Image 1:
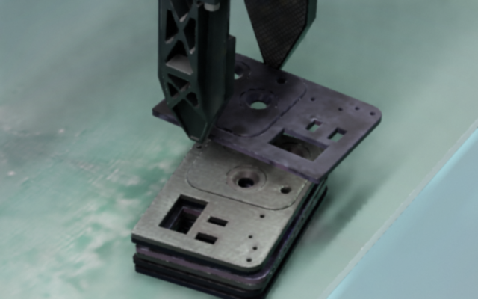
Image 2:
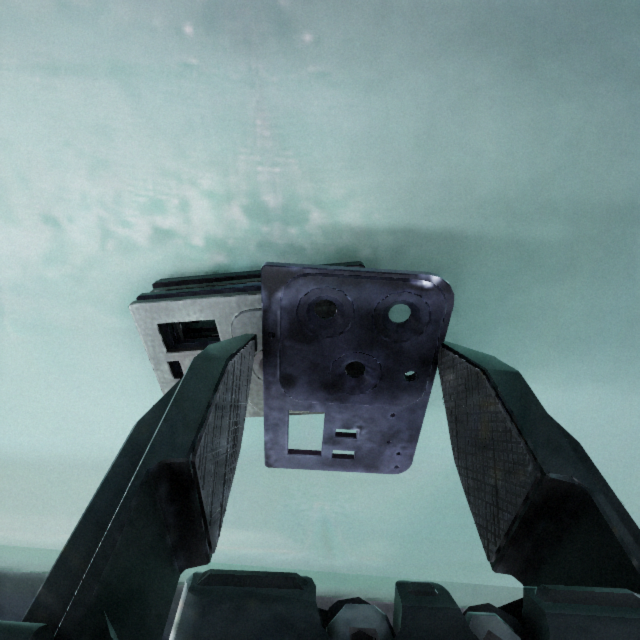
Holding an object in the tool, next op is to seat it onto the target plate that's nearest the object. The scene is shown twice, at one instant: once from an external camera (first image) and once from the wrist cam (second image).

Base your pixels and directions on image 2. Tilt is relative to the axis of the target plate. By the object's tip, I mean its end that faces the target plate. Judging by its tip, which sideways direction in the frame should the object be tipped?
Right

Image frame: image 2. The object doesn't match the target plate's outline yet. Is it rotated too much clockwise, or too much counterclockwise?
It's rotated too much clockwise.

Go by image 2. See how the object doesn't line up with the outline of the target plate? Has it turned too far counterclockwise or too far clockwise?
clockwise

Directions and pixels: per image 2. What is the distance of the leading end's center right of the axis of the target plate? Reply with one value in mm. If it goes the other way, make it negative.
+15.0

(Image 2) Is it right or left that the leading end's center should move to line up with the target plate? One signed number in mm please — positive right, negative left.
-15.0

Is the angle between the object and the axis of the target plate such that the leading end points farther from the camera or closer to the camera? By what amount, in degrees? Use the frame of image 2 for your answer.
0°

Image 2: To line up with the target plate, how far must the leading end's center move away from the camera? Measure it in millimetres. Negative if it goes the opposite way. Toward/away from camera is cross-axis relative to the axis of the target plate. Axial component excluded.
+3.9
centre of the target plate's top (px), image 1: (256, 164)
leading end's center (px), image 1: (269, 115)
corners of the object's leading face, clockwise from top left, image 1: (150, 114), (224, 52), (387, 115), (318, 184)
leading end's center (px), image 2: (346, 382)
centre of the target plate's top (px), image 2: (300, 366)
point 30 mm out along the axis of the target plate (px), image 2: (290, 432)
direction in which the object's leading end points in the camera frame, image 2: [0.02, -0.49, 0.87]
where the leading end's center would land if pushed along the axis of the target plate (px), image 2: (346, 359)
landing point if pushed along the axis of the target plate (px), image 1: (268, 139)

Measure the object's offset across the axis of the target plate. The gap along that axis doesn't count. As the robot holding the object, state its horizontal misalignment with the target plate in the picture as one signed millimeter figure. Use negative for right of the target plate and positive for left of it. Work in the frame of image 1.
-4.6 mm

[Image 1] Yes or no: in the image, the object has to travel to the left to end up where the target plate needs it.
Yes
